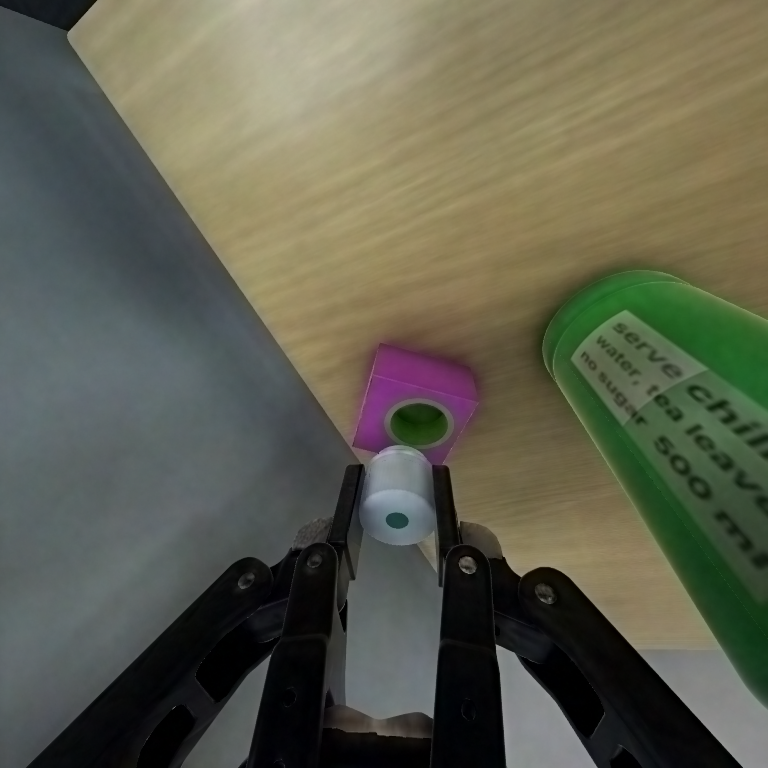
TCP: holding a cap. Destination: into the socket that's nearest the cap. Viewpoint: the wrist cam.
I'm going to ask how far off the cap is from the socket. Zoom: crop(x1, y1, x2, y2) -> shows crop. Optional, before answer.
crop(310, 340, 570, 600)
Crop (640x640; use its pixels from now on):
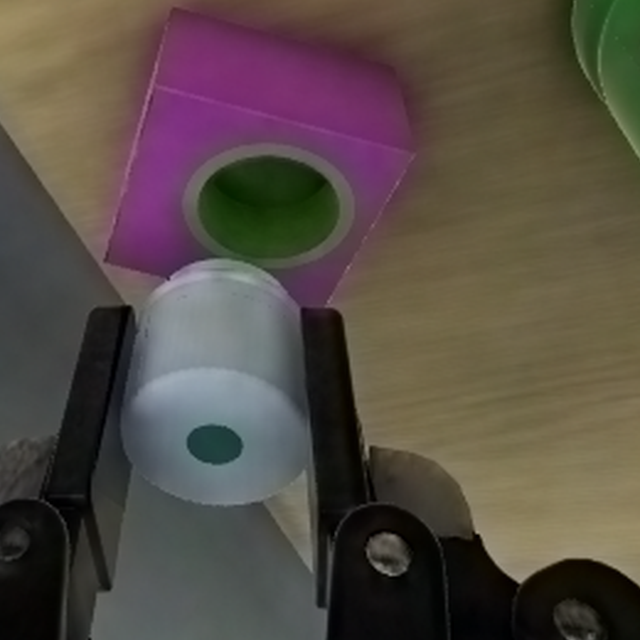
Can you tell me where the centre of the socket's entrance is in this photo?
[267, 210]
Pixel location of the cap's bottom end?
[223, 313]
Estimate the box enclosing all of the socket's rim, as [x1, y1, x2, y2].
[197, 155, 339, 259]
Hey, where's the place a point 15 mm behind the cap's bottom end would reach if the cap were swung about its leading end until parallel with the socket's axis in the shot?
[219, 385]
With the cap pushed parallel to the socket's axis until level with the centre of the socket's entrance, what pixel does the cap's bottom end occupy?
[231, 194]
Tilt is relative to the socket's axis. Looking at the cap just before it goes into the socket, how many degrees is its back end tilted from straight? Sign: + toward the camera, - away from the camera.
+10°
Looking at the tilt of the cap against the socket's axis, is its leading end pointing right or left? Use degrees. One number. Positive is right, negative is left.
0
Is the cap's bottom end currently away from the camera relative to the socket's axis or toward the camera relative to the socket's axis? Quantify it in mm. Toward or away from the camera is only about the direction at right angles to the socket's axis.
4.1 mm toward
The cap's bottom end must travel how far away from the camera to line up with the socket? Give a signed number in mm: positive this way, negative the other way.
4.1
